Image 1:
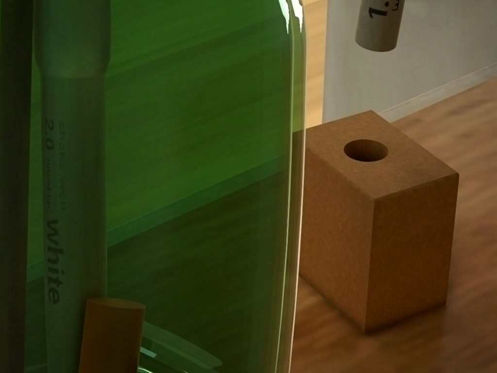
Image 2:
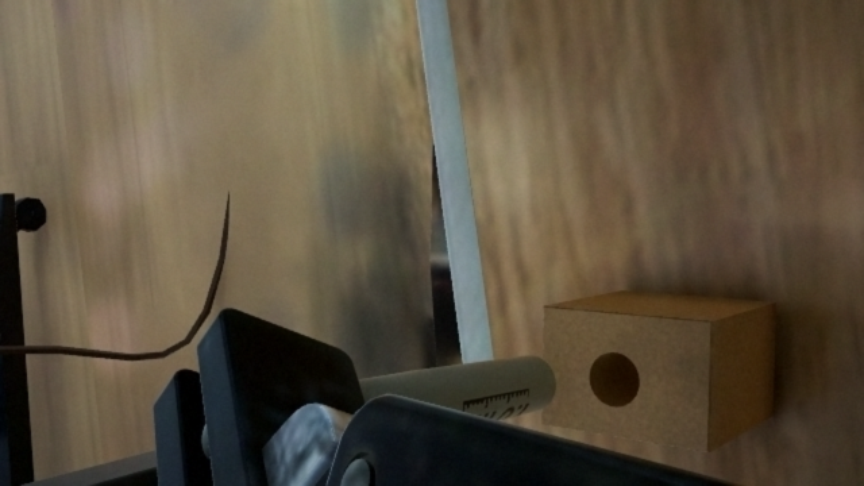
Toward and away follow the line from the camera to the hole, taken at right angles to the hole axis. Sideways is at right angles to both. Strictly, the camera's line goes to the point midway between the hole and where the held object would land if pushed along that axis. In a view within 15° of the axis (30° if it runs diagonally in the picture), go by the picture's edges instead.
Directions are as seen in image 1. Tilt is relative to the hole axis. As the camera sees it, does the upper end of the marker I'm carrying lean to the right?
Yes

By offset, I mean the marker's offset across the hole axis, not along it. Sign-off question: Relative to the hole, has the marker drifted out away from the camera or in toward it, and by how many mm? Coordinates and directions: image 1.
Out away from the camera, 5 mm
